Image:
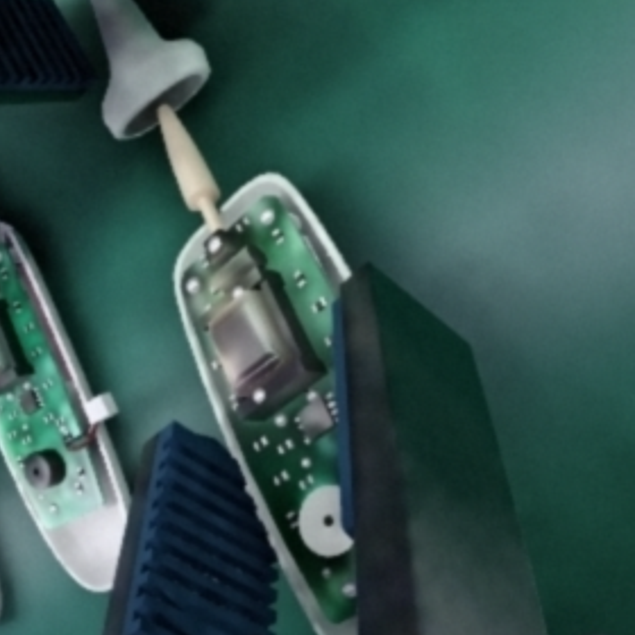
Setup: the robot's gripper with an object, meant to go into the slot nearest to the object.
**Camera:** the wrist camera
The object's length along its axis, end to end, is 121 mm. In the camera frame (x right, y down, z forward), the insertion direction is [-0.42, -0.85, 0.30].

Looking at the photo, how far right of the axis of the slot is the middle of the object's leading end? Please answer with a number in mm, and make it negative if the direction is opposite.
-0.1
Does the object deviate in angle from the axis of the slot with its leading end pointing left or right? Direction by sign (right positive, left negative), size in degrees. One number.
1
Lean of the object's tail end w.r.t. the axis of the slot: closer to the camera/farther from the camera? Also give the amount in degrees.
18 deg closer
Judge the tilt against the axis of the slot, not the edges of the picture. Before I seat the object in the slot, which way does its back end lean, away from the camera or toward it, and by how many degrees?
Toward the camera, by 18 degrees.
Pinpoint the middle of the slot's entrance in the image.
[162, 105]
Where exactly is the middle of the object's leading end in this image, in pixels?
[163, 109]
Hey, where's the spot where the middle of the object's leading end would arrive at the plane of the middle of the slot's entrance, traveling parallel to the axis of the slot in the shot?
[160, 104]
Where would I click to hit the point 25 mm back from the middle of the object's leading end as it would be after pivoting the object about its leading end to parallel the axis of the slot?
[215, 215]
